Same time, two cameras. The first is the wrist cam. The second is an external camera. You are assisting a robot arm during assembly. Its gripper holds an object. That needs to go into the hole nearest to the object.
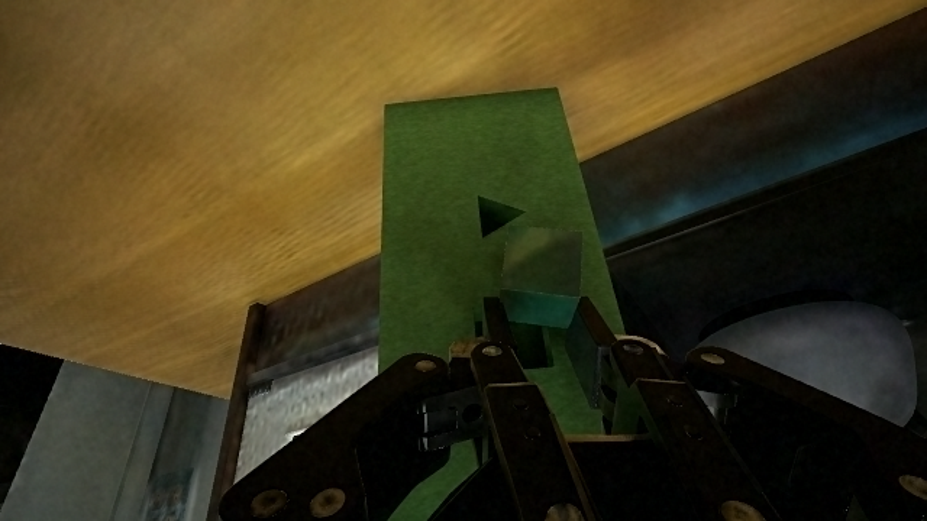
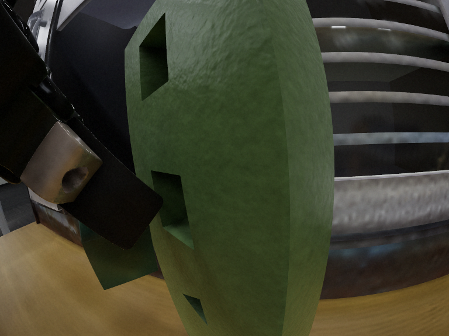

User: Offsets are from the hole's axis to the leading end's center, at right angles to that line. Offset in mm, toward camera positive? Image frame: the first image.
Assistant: -13.2 mm
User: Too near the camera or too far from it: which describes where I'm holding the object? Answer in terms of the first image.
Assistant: Too far from it.
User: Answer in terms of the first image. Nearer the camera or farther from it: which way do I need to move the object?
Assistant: Nearer the camera.
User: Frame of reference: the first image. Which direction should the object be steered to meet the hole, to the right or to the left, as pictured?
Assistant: It should be steered to the left.
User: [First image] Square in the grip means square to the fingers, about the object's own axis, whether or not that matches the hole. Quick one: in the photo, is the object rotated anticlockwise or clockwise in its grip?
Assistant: It's rotated clockwise in its grip.
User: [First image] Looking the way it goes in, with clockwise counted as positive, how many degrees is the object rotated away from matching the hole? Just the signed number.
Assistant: +13
